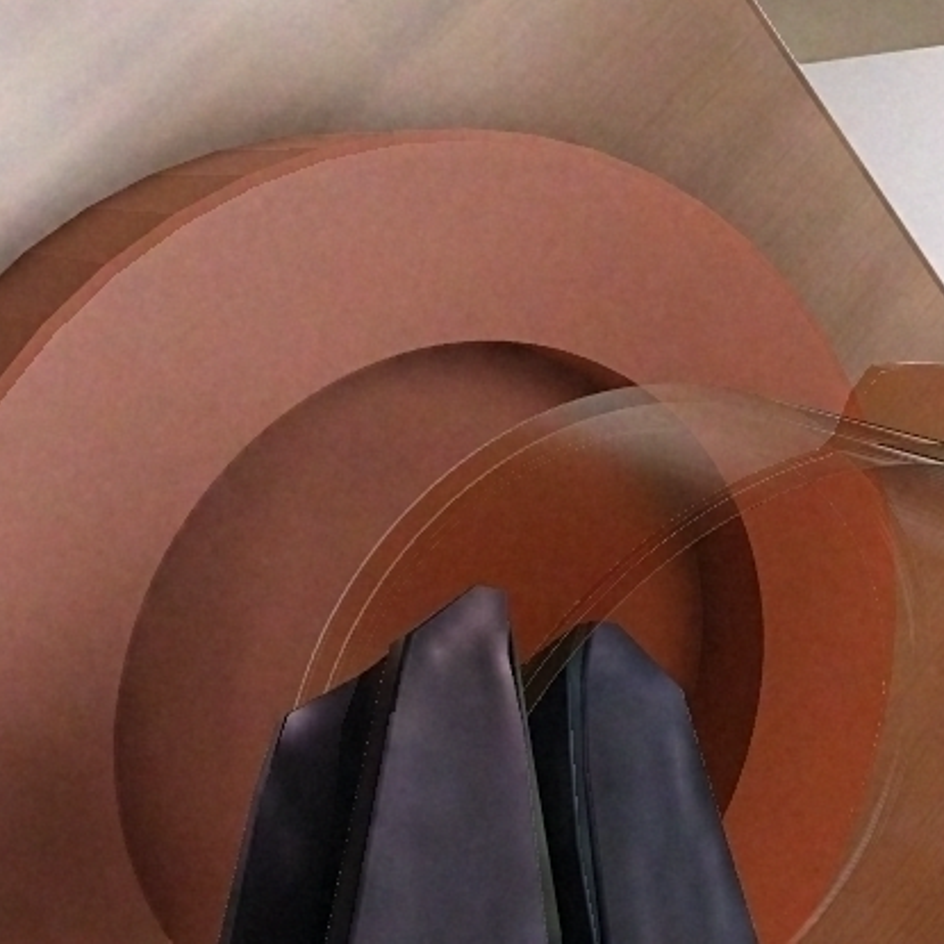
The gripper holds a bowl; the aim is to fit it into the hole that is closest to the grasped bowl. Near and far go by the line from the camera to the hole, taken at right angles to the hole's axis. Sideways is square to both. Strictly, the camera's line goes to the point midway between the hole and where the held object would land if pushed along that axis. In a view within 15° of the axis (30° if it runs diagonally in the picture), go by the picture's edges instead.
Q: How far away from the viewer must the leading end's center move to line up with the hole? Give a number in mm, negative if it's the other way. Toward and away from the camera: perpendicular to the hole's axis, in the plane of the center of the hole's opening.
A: -6

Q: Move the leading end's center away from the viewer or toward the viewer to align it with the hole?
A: toward

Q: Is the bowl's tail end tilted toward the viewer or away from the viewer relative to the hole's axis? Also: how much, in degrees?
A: 0°

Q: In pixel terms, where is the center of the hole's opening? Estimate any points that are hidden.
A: (476, 701)

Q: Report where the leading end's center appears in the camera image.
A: (629, 738)

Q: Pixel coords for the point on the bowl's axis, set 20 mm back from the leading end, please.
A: (730, 814)

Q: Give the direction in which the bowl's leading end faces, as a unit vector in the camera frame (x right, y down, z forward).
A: [-0.49, -0.23, 0.84]

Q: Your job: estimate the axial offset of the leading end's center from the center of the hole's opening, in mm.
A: 21

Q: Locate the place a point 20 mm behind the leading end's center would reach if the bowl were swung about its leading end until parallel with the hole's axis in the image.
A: (741, 796)

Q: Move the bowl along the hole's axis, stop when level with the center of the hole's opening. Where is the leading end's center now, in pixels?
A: (532, 689)
